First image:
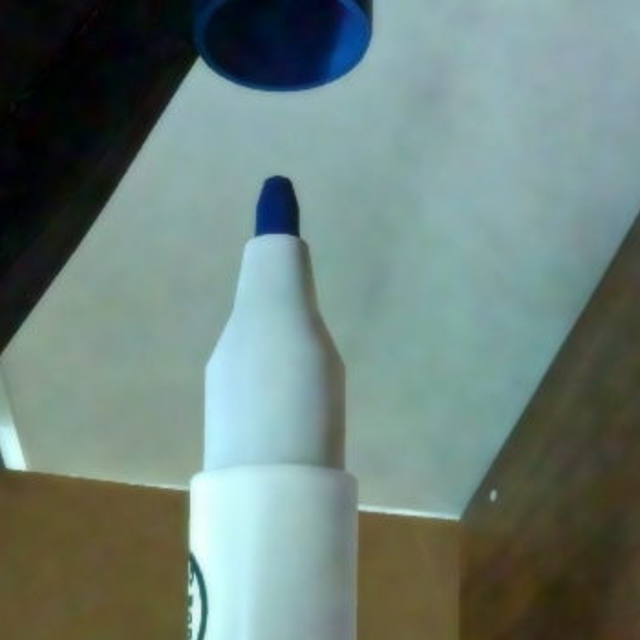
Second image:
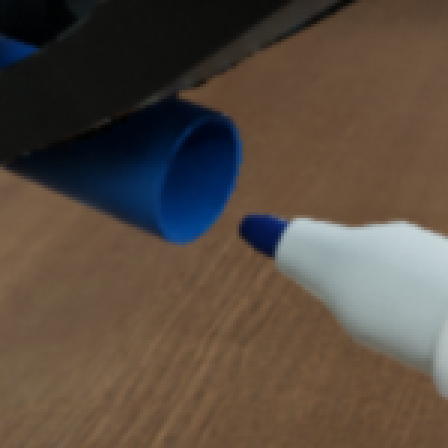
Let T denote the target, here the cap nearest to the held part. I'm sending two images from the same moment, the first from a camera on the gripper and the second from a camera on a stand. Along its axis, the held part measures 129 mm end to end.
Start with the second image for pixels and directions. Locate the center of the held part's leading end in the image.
[240, 223]

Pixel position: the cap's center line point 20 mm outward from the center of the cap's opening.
[352, 239]

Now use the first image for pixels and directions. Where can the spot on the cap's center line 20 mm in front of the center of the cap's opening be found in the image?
[277, 276]

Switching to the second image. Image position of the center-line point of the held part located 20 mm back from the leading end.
[404, 291]

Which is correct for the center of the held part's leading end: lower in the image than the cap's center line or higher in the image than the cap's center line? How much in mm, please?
lower, 3 mm

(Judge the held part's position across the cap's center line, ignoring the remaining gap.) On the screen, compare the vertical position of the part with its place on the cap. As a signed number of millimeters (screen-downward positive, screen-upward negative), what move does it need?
-3 mm

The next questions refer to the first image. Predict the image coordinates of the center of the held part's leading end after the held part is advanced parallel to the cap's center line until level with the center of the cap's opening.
[279, 73]

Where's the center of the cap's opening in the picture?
[282, 40]

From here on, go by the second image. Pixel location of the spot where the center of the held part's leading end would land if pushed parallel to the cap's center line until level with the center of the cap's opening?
[172, 195]

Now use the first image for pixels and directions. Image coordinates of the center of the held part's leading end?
[277, 175]

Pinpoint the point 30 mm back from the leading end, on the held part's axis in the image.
[273, 507]

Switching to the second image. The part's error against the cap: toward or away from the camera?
Toward

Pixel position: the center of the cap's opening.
[200, 179]

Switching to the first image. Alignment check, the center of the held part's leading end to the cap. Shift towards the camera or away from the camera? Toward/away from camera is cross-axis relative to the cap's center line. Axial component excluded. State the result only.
towards

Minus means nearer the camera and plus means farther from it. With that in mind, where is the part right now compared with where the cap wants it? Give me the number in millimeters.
+5 mm

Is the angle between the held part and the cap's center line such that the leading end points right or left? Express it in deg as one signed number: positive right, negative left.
0
